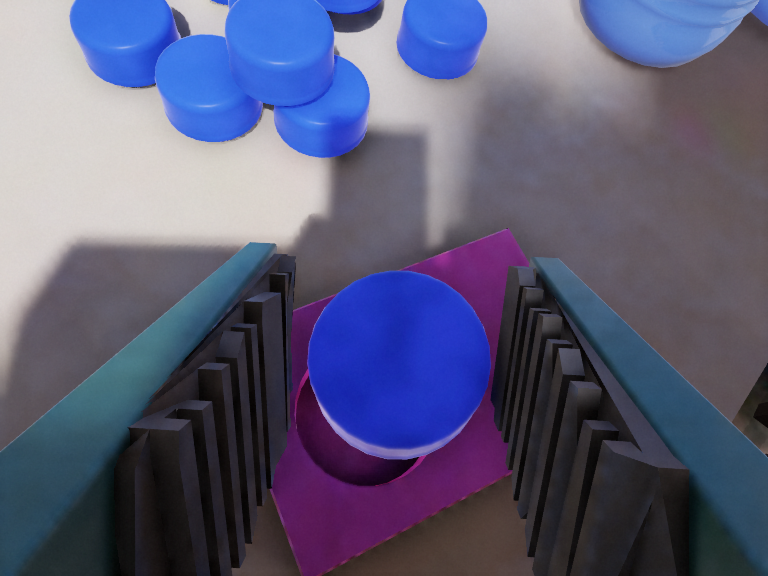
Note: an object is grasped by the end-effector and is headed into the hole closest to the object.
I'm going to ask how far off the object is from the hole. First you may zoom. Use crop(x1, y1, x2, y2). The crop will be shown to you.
crop(200, 236, 540, 576)
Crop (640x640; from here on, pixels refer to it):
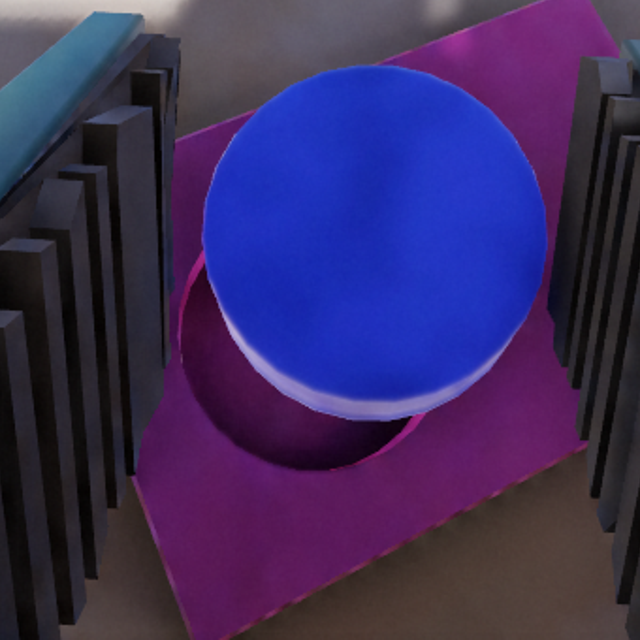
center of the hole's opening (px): (317, 323)
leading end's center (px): (371, 256)
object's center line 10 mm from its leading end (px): (374, 228)
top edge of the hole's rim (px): (318, 191)
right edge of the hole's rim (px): (452, 326)
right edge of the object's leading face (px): (527, 256)
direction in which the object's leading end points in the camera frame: [0.00, 0.39, 0.92]
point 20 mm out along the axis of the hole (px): (337, 293)

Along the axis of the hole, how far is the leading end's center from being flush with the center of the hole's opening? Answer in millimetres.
Can't tell exactly when looking along the axis: about 22 to 35 mm. A look from the side would settle it.
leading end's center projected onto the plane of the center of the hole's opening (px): (336, 305)

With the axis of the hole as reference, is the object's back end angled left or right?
left

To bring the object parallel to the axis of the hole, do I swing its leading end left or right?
left

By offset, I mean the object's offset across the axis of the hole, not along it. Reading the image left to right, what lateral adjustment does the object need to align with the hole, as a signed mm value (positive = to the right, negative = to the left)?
-2 mm

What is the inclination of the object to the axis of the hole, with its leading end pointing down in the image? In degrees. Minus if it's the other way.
+1

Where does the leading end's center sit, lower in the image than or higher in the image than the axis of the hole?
higher

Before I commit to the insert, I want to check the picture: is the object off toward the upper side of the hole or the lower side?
It's off toward the upper side in the picture.
